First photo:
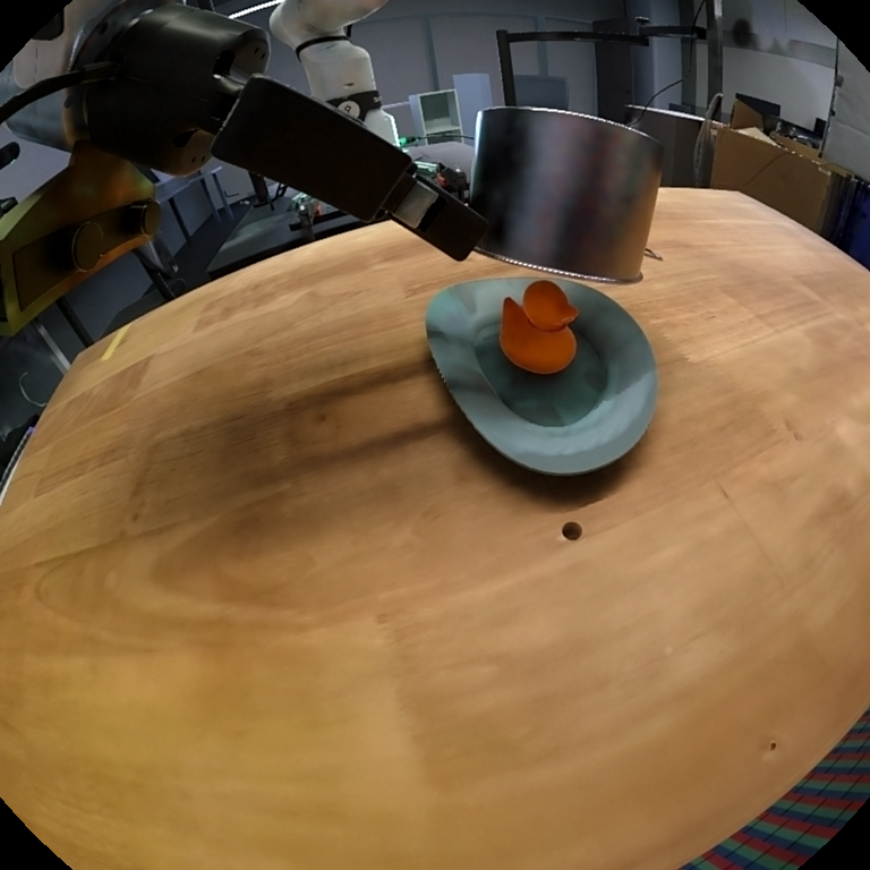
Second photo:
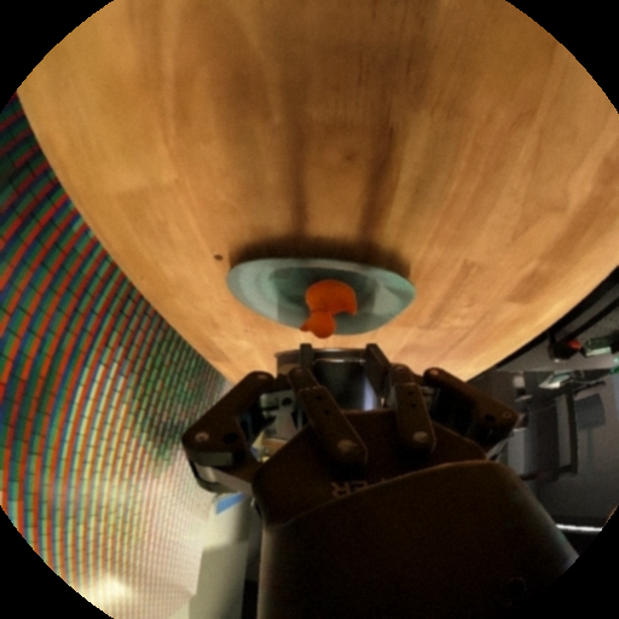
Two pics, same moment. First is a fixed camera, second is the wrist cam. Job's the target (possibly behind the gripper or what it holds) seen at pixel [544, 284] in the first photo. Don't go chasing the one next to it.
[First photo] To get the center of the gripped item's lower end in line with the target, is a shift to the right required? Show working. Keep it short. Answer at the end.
Leading end at (552, 253), target at (544, 284)
Gap along the axis ≈ 13.2 mm
Pushed straight on, it lands at (551, 275)
Its miss has a component of 7.6 px to the right
Scale that way ≈ 1.9 px/mm
Offset = 7.6 / 1.9 = 4.0 mm
Final answer: No

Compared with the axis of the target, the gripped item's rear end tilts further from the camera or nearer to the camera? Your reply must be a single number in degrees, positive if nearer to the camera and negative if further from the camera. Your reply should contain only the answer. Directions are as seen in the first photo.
-12

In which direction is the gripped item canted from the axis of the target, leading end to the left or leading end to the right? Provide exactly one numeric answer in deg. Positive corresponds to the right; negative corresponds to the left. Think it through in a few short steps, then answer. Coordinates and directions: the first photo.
Leading end at (552, 253)
50 mm back along its center line: (566, 160)
If it were straight, that would be at (550, 159)
The difference has a component of 16.8 px to the right
At about 2.11 px/mm, that's 16.8 / 2.11 = 8.0 mm
Its rear end leans asin(8.0 / 50) = 9° that way, so its leading end points to the left
Final answer: -9

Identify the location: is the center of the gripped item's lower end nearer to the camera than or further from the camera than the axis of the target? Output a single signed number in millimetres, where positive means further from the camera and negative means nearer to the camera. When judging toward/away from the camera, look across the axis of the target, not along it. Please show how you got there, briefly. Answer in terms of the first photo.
The first photo: leading end at (552, 253), target at (544, 284)
The second photo: leading end at (328, 354), target at (321, 336)
Let g be the gap along the axis, d the offset away from the first photo's camera, and s the offset to the right in the first photo
s ≈ 4.0 mm
In the first photo it looks 16.8 mm out along the axis: 0.88 g + 0.47 d - 0.01 s = 16.8
In the second photo it looks 7.8 mm across the axis (right is positive): 0.88 d - 0.47 s = 7.8
Solving: g = 13.3 mm, d = 11.0 mm
Final answer: 11.0

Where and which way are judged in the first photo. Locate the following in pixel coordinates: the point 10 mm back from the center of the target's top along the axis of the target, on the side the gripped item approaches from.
(544, 267)

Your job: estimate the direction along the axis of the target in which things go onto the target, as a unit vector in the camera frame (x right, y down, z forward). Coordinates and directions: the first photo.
[0.15, 0.64, 0.75]

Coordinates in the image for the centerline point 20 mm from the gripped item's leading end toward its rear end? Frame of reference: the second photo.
(329, 377)

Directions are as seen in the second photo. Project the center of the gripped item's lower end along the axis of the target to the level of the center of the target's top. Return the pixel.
(329, 341)
